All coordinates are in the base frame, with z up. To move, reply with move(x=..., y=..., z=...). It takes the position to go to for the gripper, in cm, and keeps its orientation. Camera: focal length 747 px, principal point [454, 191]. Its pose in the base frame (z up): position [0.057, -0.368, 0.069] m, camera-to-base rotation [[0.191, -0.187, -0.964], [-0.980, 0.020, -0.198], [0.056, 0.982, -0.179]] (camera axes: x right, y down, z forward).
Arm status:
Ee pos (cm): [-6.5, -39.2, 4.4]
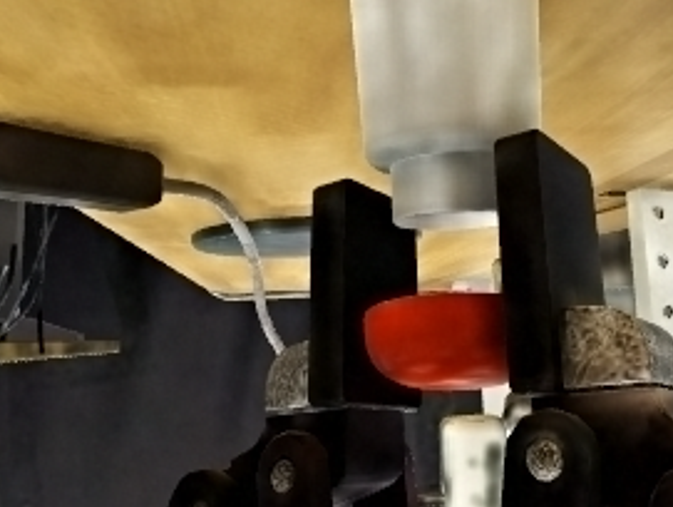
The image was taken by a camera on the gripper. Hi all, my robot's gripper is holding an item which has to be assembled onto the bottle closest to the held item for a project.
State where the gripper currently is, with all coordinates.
[-6.5, -39.2, 4.4]
